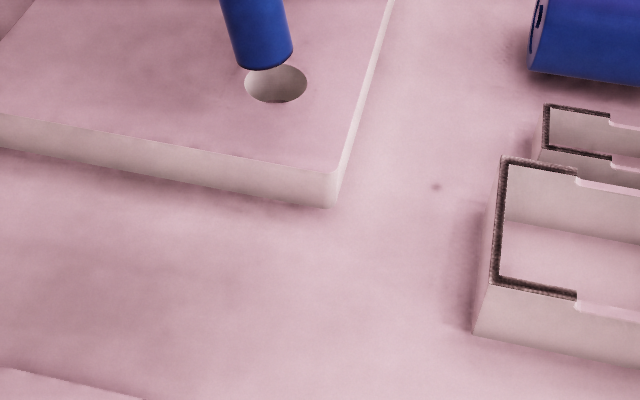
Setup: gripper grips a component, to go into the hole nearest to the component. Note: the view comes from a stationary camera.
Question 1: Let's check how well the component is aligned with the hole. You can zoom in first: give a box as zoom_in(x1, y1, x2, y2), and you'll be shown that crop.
zoom_in(190, 0, 370, 180)
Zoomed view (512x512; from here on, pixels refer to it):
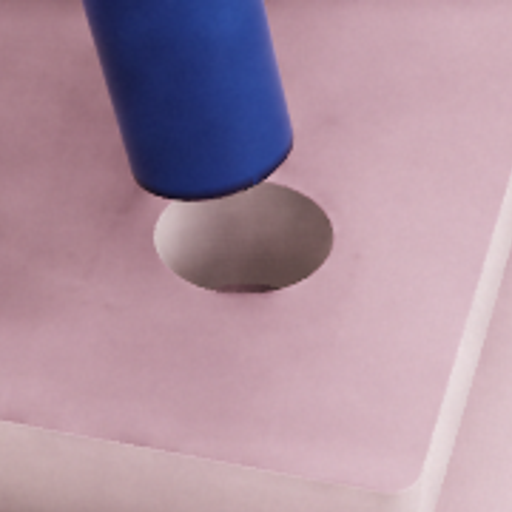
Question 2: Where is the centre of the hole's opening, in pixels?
[244, 234]
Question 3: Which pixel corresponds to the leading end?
[213, 154]
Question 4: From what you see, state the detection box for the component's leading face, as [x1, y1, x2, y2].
[131, 106, 295, 205]
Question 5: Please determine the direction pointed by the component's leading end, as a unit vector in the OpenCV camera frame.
[0.16, 0.70, 0.70]
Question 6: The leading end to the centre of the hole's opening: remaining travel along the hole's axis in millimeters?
8 mm
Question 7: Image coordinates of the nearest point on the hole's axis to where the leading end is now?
[243, 170]
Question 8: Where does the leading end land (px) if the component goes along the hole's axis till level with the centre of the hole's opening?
[214, 218]
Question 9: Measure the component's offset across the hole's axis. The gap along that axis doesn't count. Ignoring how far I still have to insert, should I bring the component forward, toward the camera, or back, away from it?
I should bring it forward.
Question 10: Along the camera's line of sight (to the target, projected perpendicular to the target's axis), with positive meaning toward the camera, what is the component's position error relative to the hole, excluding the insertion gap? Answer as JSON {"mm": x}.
{"mm": -2}
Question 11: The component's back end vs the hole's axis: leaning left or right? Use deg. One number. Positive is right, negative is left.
-11
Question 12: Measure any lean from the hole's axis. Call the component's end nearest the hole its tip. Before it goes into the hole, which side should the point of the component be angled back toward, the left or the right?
It should be angled back toward the left.
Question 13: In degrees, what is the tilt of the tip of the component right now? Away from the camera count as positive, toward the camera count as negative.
-4°
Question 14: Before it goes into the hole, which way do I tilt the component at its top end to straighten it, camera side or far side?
Camera side
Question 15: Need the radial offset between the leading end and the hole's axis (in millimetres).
4
